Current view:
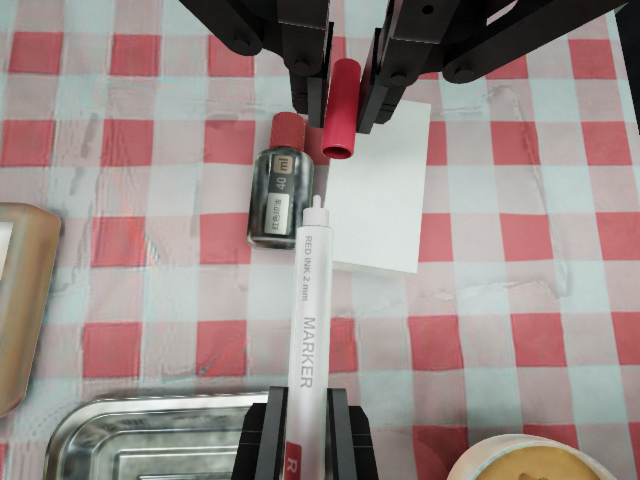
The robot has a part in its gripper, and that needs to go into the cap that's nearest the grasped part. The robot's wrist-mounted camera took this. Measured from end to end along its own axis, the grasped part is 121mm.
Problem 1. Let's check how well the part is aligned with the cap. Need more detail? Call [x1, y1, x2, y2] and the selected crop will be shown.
[230, 100, 440, 310]
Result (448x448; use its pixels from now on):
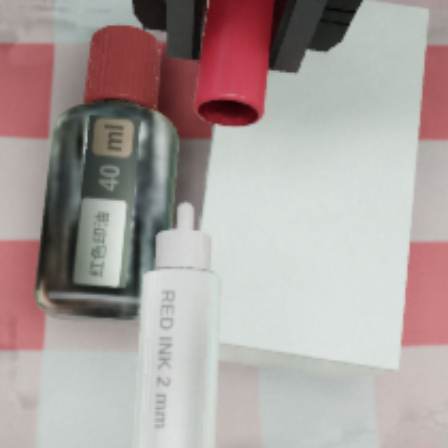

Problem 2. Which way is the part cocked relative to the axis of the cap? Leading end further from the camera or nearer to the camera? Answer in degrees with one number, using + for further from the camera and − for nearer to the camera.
+1.0

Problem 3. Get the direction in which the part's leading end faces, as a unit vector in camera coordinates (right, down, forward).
[0.05, -0.98, 0.19]

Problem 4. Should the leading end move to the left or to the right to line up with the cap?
right

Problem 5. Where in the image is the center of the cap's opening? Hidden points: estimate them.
(228,113)

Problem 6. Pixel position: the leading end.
(186,202)

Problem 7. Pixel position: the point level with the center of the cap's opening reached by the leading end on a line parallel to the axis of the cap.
(197,109)

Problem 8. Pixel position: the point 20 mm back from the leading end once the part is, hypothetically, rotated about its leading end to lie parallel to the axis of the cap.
(172,304)

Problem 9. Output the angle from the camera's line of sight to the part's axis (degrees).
71.6 deg
